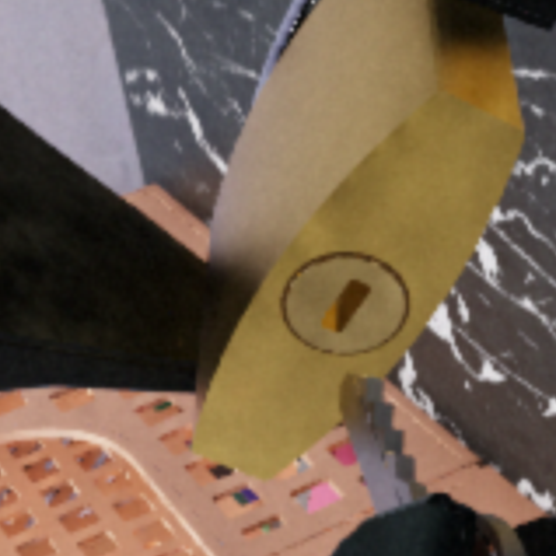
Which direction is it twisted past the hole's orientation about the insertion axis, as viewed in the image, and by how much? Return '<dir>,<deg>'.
counterclockwise,10
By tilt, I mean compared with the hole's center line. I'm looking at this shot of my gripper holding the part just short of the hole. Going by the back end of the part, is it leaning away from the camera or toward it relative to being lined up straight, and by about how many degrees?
Toward the camera, 4°
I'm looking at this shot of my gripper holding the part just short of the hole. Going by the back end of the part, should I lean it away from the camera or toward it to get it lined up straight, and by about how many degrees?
Away from the camera, 4°
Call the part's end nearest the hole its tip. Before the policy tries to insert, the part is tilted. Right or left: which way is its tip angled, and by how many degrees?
Left, 12 degrees
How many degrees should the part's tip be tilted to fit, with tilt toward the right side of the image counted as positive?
12°
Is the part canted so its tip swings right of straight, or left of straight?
Left
